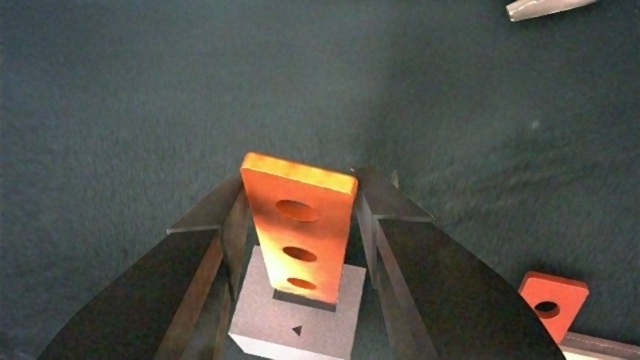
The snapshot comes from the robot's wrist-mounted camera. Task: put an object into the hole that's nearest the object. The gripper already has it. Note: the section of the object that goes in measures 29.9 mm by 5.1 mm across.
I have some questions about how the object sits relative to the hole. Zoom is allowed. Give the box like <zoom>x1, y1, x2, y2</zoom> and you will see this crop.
<zoom>210, 170, 380, 340</zoom>
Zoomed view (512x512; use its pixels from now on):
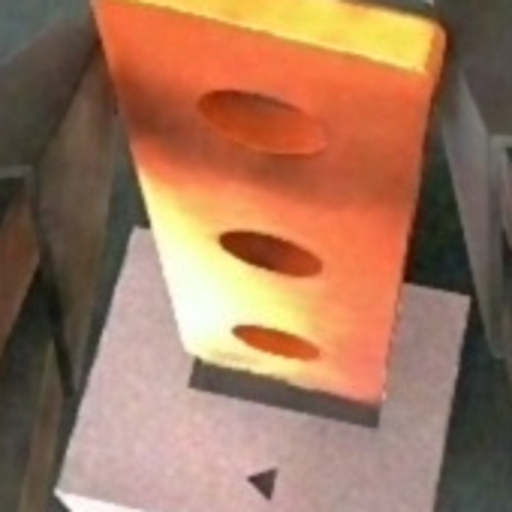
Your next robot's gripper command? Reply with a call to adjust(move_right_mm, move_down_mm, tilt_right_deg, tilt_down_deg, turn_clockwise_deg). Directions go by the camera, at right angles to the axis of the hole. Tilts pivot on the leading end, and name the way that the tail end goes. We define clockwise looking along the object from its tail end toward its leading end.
adjust(-0.4, -0.3, -1, 0, -2)
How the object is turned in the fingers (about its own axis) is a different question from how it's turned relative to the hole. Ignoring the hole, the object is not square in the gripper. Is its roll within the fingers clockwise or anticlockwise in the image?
Clockwise
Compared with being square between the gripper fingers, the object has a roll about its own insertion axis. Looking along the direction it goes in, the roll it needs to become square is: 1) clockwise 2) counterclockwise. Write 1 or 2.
2
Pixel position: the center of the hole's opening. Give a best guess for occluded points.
(286, 389)
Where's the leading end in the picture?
(285, 362)
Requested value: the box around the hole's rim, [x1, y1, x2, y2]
[187, 350, 385, 429]
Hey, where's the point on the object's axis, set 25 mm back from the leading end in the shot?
(283, 312)
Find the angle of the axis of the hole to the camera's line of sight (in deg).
14
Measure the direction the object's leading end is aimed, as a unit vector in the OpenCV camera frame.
[-0.02, 0.48, 0.88]
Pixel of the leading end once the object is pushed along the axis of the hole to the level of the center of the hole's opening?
(288, 391)
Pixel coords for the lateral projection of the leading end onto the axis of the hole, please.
(283, 360)
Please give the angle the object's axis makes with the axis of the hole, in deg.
1
